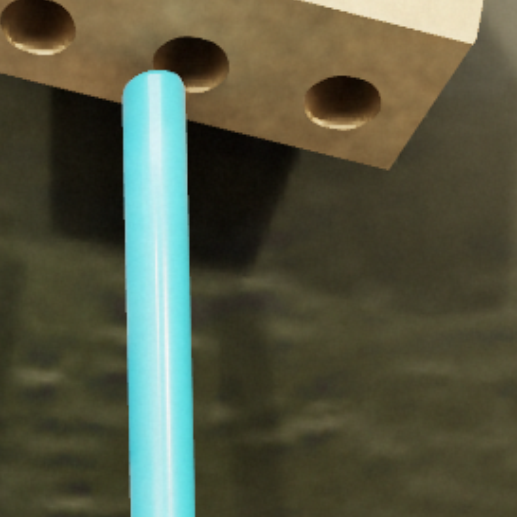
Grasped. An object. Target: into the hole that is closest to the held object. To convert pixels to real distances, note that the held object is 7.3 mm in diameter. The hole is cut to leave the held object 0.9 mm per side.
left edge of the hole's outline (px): (152, 59)
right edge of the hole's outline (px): (229, 71)

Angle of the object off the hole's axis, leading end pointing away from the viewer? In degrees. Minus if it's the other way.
-3

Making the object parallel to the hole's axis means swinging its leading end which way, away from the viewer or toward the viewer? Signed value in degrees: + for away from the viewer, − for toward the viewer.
3
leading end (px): (153, 85)
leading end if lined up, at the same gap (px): (186, 87)

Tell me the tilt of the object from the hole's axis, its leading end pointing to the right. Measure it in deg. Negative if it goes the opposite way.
-12
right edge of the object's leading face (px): (185, 83)
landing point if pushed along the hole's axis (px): (158, 62)
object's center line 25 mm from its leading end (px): (158, 291)

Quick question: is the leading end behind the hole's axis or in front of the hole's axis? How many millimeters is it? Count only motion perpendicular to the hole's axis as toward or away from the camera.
0 mm
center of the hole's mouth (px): (190, 65)
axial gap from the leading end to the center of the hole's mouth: 3 mm
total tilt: 12°
